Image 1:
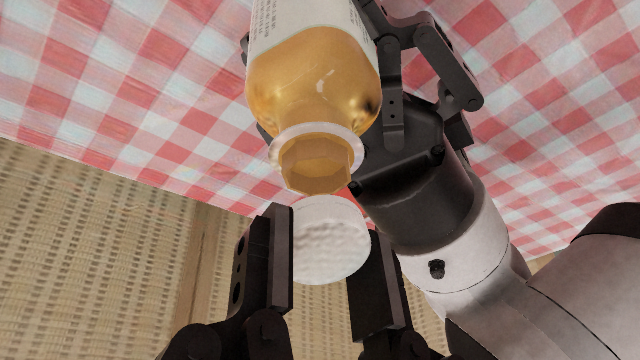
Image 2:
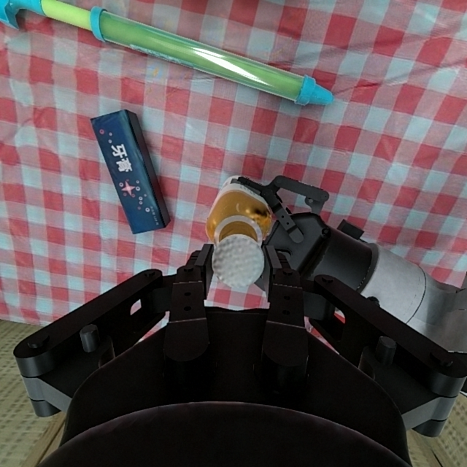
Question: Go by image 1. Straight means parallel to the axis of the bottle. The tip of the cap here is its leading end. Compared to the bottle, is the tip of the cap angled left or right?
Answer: Left.
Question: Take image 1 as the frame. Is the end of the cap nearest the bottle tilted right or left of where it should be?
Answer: left
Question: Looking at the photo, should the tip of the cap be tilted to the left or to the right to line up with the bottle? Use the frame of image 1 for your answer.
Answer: To the right.
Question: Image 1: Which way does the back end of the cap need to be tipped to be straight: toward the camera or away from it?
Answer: The back end needs to be tipped away from the camera.
